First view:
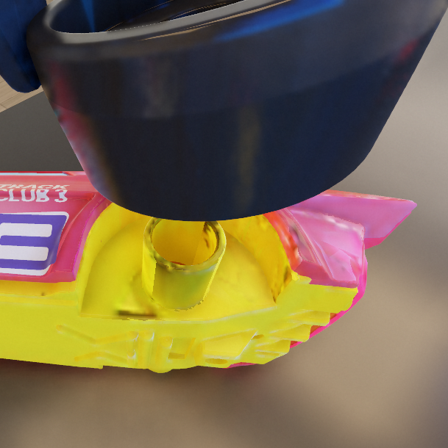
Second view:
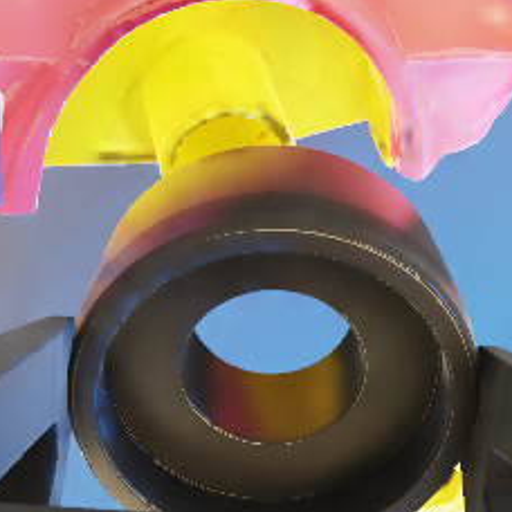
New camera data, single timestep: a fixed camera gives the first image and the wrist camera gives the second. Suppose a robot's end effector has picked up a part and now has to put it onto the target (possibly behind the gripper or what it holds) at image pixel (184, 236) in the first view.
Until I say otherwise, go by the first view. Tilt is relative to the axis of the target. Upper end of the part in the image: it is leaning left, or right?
left

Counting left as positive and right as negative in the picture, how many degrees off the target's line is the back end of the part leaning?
12°

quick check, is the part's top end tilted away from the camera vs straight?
yes

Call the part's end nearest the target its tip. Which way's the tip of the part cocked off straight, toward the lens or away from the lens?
Toward

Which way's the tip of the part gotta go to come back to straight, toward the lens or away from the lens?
Away
